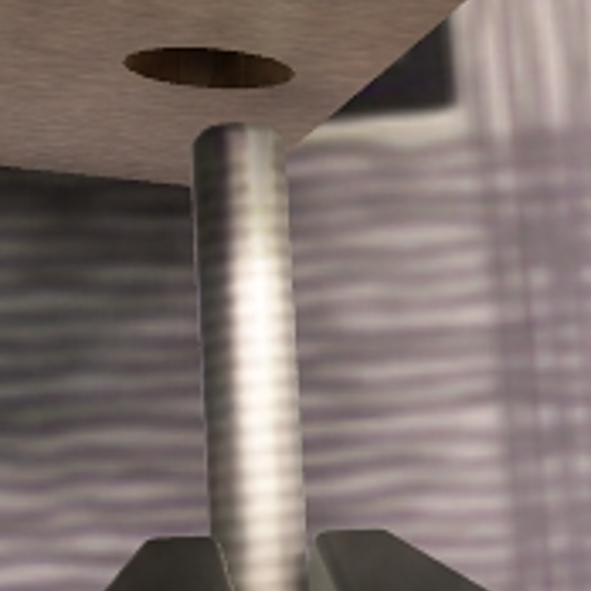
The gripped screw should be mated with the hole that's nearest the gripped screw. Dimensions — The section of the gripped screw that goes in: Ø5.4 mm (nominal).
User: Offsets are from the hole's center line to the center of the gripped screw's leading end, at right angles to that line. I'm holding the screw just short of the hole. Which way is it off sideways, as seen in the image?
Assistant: Right.
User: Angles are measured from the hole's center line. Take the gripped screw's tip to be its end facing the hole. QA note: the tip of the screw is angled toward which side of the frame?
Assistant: Left
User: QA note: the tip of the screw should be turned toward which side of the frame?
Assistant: Right
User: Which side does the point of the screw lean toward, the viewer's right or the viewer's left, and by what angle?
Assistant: The viewer's left, 7°
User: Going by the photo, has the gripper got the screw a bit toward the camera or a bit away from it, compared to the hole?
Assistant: A bit away from the camera, 5.0 mm.
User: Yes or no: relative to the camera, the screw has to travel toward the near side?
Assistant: Yes
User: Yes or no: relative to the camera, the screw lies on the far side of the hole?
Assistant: Yes
